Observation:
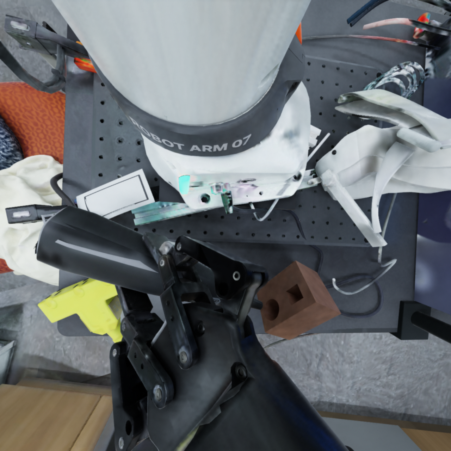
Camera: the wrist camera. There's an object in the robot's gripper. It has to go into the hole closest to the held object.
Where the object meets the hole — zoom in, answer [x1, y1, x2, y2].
[220, 270, 320, 370]
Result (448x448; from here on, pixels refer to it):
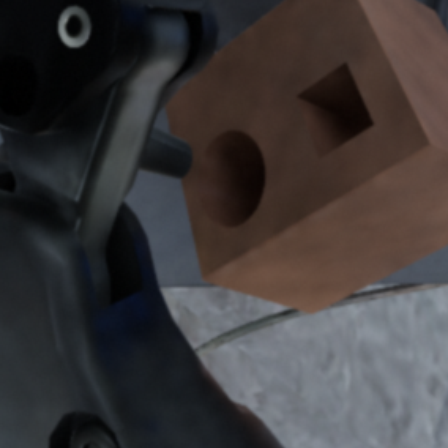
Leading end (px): (179, 159)
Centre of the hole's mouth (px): (230, 177)
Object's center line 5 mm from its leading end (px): (166, 154)
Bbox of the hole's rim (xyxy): [197, 130, 265, 227]
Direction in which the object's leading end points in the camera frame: [0.81, 0.43, 0.39]
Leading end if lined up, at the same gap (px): (187, 161)
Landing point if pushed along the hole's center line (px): (221, 175)
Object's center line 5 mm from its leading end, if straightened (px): (166, 154)
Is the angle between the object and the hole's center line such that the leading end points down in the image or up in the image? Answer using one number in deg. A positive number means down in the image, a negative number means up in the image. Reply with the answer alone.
-1
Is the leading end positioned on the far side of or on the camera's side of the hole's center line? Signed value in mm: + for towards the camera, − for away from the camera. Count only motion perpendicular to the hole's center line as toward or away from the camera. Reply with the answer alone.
-3.4
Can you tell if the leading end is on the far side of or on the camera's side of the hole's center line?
Far side
